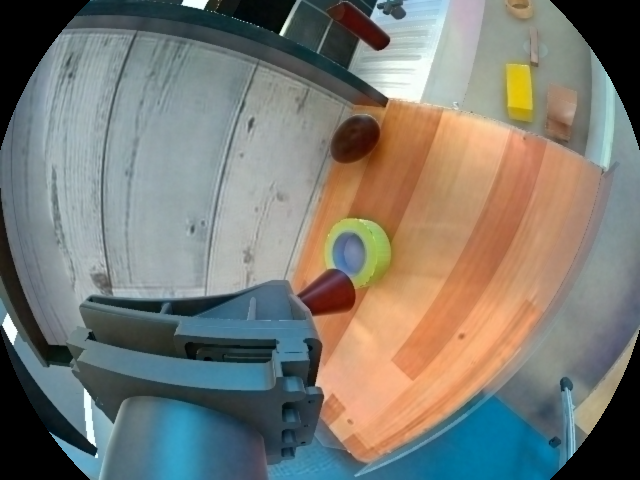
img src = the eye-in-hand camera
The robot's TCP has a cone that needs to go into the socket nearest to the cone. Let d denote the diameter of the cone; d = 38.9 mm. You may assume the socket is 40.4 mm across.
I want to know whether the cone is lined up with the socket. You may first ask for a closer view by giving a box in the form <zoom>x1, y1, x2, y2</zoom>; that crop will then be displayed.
<zoom>280, 220, 450, 390</zoom>
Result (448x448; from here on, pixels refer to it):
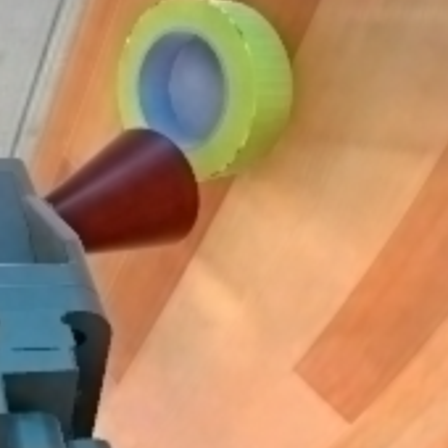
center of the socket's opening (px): (178, 89)
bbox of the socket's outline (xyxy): [138, 30, 224, 147]
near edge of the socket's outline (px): (224, 80)
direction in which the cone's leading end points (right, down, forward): [0.69, -0.12, 0.71]
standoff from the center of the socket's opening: 22.4 mm
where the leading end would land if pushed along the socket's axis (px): (197, 178)

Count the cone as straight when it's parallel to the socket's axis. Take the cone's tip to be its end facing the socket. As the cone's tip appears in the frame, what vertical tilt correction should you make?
Tip tilted down

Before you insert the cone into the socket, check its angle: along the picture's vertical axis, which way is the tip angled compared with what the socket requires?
Up

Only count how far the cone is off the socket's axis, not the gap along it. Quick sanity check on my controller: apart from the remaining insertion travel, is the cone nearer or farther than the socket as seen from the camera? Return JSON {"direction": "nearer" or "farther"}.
{"direction": "nearer"}

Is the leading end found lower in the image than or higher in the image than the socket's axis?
lower

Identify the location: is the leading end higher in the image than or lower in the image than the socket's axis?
lower
